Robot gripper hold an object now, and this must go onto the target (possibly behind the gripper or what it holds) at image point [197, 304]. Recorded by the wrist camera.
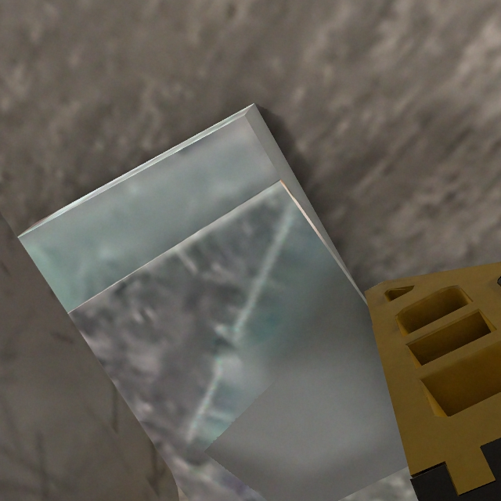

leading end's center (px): (259,381)
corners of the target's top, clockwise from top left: (7,243), (242,107), (389,365), (166,443)
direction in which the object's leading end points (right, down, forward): [0.14, -0.31, 0.94]
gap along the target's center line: 10.6 mm
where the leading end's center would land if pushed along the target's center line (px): (265,353)
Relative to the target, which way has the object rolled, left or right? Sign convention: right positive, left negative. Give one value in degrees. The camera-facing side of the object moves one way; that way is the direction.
-4.1
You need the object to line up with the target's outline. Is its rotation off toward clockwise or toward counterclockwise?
It's off toward counterclockwise.
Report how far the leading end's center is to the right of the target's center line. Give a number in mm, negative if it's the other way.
19.5
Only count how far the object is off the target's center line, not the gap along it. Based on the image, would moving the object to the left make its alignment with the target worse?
No
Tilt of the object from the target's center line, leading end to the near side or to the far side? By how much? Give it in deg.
7.8° to the far side
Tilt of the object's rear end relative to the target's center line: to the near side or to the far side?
near side
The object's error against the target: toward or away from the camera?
Away
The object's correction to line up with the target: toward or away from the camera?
Toward
